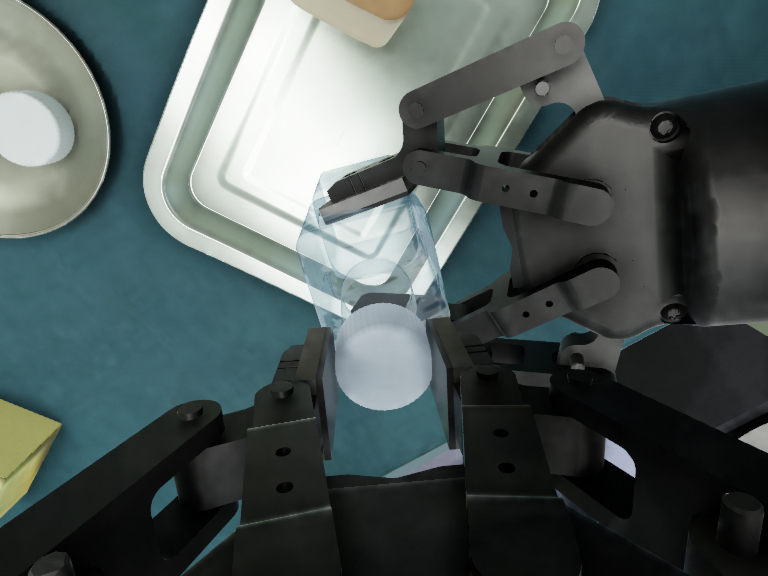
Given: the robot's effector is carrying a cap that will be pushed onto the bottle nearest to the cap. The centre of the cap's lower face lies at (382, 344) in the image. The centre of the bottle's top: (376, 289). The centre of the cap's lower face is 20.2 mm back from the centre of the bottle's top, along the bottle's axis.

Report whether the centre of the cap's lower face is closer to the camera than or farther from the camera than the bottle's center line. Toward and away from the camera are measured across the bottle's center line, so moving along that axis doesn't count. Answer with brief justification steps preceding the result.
Leading end at (382, 344), bottle at (376, 289)
Gap along the axis ≈ 20.2 mm
Pushed straight on, it lands at (379, 318)
Its miss has a component of 29.7 px farther from the camera
Scale that way ≈ 2.65 px/mm
Offset = 29.7 / 2.65 = 11.2 mm
Answer: farther
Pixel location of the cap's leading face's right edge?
(428, 339)
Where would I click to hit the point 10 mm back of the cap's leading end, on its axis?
(384, 360)
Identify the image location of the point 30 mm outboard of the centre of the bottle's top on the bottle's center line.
(380, 326)
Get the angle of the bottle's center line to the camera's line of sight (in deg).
21
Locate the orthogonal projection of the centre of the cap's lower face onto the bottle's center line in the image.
(379, 312)
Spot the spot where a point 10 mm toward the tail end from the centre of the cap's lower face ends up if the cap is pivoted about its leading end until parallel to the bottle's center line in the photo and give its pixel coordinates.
(384, 360)
